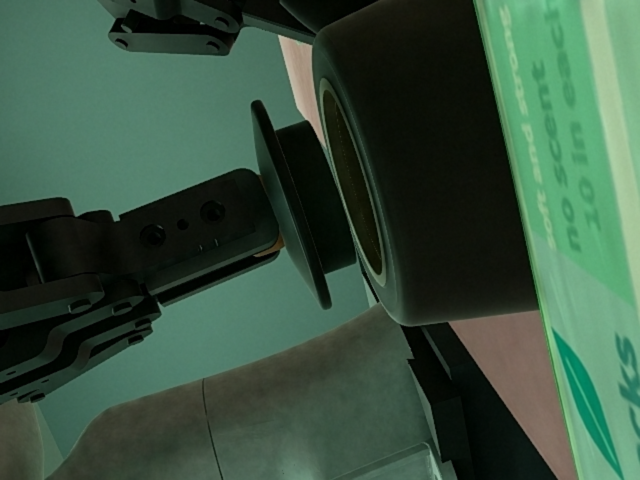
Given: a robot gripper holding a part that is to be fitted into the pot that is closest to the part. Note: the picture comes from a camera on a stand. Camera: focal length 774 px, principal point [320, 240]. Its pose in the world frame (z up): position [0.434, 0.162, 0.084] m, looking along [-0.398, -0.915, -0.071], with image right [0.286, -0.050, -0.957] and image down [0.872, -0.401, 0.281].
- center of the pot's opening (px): [351, 183]
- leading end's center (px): [331, 192]
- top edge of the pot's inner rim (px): [324, 89]
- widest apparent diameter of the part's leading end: 151 px
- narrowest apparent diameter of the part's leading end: 13 px
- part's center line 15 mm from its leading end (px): [280, 209]
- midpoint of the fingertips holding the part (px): [243, 221]
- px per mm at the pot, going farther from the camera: 0.5
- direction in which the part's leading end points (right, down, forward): [0.94, -0.33, 0.05]
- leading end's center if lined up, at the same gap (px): [330, 189]
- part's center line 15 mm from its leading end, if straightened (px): [279, 207]
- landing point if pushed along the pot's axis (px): [352, 185]
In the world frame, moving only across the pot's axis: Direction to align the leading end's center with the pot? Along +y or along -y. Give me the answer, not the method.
-y
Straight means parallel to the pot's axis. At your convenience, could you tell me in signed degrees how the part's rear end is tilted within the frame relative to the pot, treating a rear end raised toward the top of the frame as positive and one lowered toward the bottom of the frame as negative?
-3°
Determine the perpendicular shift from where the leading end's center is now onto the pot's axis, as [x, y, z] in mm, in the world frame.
[-1.6, -1.5, 0.0]
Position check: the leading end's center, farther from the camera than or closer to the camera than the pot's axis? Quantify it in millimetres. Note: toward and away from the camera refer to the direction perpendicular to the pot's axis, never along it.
closer, 2 mm
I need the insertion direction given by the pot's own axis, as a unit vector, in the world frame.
[0.00, 0.00, -1.00]
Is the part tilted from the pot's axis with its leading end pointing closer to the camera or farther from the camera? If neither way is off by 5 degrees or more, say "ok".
ok
